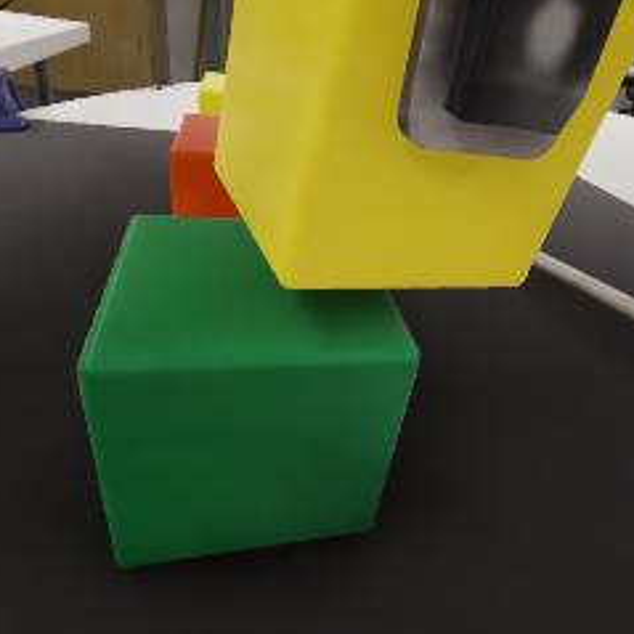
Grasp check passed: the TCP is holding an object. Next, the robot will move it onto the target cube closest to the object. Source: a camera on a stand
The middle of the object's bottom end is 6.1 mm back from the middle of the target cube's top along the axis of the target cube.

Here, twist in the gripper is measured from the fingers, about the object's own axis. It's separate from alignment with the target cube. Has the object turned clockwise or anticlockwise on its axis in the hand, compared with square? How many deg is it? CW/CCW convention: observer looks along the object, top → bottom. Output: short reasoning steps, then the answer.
Across its bottom, its midline runs from [238, 219] to [451, 233]
Square in the fingers, that would run from [234, 208] to [462, 243]
So it's rolled about 12° anticlockwise
Answer: Anticlockwise, 12 degrees

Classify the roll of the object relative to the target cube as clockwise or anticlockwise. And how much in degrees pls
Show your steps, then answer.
Across its bottom, its midline runs from [238, 219] to [451, 233]
Matched to the target cube, that would run from [234, 208] to [462, 243]
So it's rolled about 12° anticlockwise
Answer: Anticlockwise, 12 degrees

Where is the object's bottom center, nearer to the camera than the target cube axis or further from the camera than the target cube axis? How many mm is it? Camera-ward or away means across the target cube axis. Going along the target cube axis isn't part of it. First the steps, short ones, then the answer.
Bottom at [358, 227], target cube at [256, 271]
Gap along the axis ≈ 6.1 mm
Pushed straight on, it lands at [354, 253]
Its miss has a component of 29.7 px further from the camera
Scale that way ≈ 2.41 px/mm
Offset = 29.7 / 2.41 = 12.3 mm
Answer: Further, 12.3 mm

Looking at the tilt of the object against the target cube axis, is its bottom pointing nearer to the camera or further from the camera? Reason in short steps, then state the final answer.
If it were straight, the object would be seen about 66° from end-on
It's seen about 69° from end-on
Its top leans 69 - 66 = 3° further from the camera, so its bottom points nearer to the camera
Answer: Nearer

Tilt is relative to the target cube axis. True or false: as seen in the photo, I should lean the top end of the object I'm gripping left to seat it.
True

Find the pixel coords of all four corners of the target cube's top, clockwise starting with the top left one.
[130, 210], [355, 221], [426, 353], [71, 367]

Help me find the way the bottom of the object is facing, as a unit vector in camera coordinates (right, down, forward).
[-0.26, 0.85, 0.47]

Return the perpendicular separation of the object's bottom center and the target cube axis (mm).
22.4 mm
